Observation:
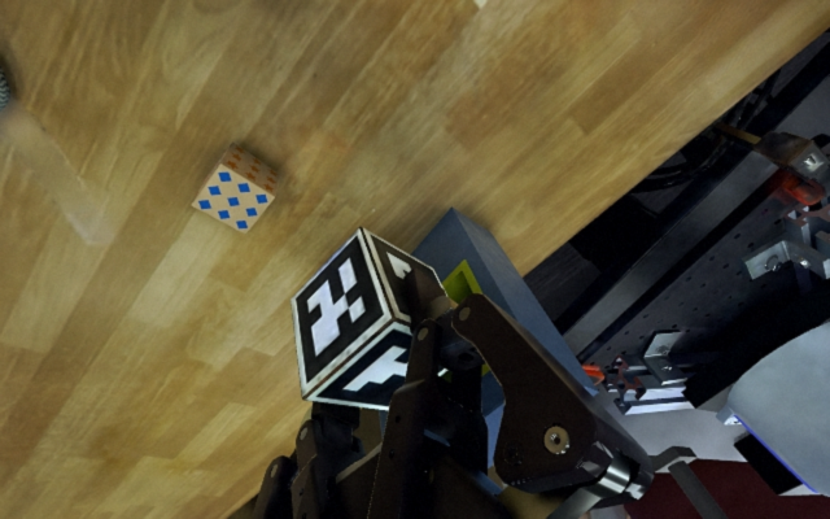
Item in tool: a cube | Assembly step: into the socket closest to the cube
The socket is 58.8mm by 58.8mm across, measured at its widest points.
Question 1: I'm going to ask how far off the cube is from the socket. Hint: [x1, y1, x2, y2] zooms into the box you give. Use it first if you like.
[290, 189, 620, 519]
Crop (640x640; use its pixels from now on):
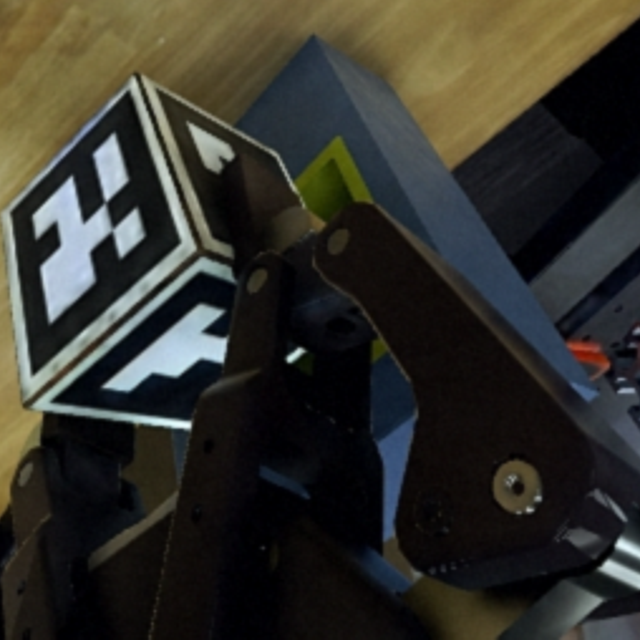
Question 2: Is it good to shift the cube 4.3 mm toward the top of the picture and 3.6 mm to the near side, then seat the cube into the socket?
No. Tilt the cube's tail end 12 deg to the far side, pivoting on its leading end. Then make that move, and slide it straight in.
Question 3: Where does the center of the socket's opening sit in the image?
[296, 289]
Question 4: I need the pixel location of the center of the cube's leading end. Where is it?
[242, 285]
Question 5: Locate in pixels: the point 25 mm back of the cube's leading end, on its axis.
[179, 263]
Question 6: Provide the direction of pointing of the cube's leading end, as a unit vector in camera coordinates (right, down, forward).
[0.64, 0.37, 0.67]
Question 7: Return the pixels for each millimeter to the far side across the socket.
2.2
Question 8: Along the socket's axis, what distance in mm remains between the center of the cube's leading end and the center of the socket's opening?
16.0 mm
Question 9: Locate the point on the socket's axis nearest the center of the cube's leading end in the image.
[254, 273]
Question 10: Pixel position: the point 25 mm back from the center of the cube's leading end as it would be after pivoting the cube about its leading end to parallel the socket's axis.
[169, 258]
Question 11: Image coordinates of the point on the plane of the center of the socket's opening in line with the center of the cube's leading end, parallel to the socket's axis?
[284, 300]
